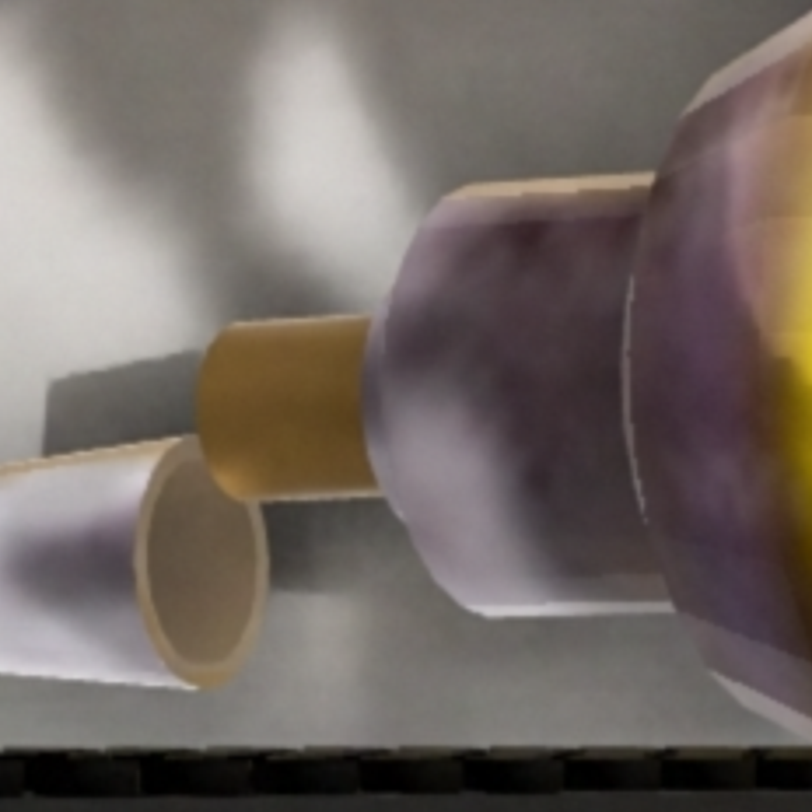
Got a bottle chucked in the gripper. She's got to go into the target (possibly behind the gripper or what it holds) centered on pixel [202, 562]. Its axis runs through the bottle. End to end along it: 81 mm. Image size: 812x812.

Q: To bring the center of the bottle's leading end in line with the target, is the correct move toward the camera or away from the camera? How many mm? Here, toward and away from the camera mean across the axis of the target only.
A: Away, 2.7 mm
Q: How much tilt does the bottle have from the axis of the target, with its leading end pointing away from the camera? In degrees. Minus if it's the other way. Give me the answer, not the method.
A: +1
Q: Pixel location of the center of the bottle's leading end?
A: (244, 412)
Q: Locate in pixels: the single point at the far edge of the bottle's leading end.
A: (292, 411)
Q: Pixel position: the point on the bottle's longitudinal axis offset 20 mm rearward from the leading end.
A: (674, 392)
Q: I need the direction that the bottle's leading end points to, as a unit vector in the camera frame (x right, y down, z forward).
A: [-0.90, 0.04, 0.43]
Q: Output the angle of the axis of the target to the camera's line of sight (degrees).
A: 59°
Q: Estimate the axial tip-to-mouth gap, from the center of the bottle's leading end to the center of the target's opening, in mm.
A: 3.9 mm
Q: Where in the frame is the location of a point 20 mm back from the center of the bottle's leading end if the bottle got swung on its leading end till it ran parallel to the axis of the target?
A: (679, 391)
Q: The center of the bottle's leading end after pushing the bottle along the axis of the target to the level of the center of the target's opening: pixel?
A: (162, 416)
